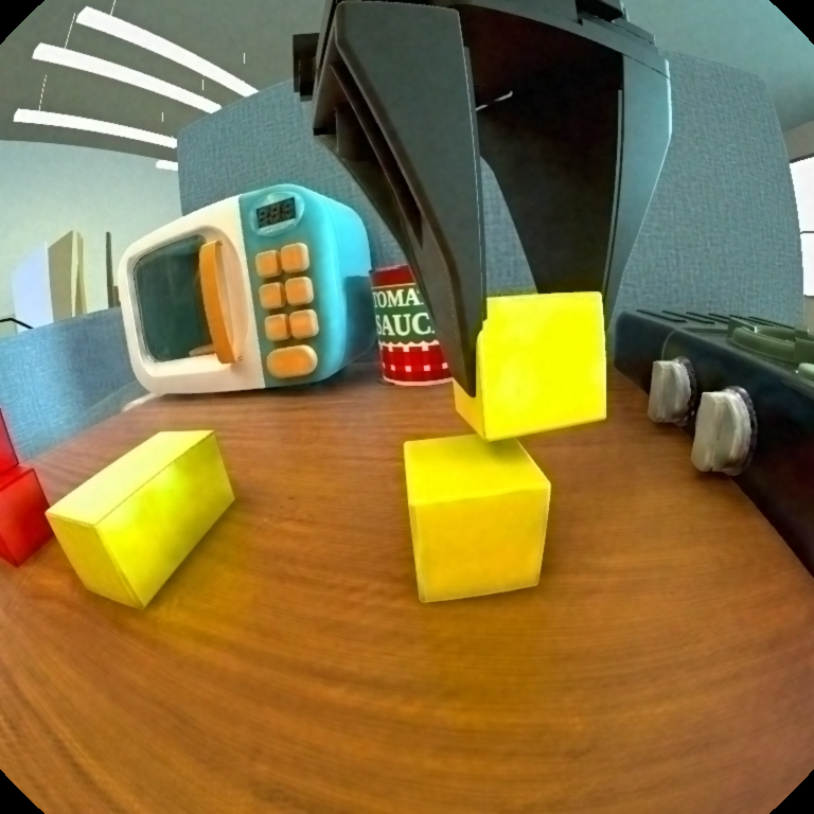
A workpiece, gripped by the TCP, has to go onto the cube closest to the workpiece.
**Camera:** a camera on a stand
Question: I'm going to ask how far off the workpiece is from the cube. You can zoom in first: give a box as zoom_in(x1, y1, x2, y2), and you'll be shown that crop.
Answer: zoom_in(270, 160, 670, 560)
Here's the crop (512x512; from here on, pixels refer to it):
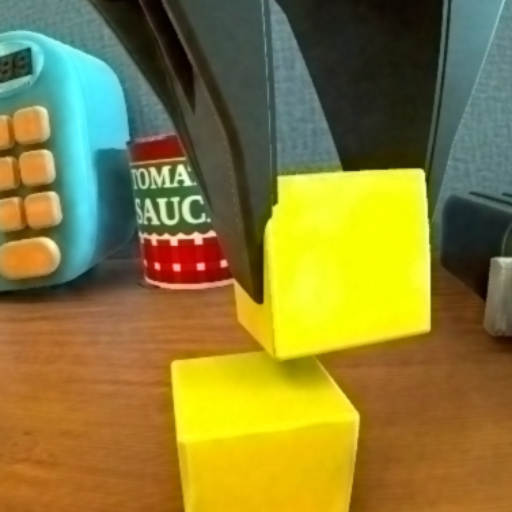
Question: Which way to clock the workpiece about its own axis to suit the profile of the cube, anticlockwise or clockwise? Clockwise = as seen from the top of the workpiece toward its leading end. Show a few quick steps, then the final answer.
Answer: Across its leading end, its midline runs from (252, 340) to (393, 316)
Matched to the cube, that would run from (251, 338) to (395, 317)
So it's rolled about 4° anticlockwise
So: clockwise
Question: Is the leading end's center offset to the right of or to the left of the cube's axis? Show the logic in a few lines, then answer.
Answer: Leading end at (327, 327), cube at (254, 384)
Gap along the axis ≈ 5.3 mm
Pushed straight on, it lands at (326, 352)
Its miss has a component of 72.2 px to the right
Scale that way ≈ 5.29 px/mm
Offset = 72.2 / 5.29 = 13.6 mm
So: right
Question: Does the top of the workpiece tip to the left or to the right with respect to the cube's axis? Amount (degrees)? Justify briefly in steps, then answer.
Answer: Leading end at (327, 327)
20 mm back along its center line: (320, 225)
If it were straight, that would be at (326, 225)
The difference has a component of 5.9 px to the left
At about 5.29 px/mm, that's 5.9 / 5.29 = 1.1 mm
Its top leans asin(1.1 / 20) = 3° that way, so its leading end points to the right
So: left, 3°
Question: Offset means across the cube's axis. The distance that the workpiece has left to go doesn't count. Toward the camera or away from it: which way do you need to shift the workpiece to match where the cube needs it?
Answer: Toward
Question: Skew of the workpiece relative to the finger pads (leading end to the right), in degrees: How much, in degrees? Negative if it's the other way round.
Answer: 0
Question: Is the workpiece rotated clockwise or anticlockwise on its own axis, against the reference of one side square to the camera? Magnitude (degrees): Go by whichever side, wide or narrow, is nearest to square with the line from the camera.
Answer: anticlockwise, 23°
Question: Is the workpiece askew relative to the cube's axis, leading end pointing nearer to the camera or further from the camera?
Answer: nearer
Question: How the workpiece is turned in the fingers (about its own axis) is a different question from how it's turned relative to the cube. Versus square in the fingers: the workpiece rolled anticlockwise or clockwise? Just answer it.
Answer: clockwise
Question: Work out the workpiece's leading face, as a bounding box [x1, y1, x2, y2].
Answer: [235, 302, 433, 363]
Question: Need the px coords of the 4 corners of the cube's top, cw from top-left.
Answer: (168, 359), (307, 343), (363, 414), (176, 440)
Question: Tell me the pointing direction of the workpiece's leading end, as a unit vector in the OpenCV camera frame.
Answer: [0.13, 0.97, 0.23]
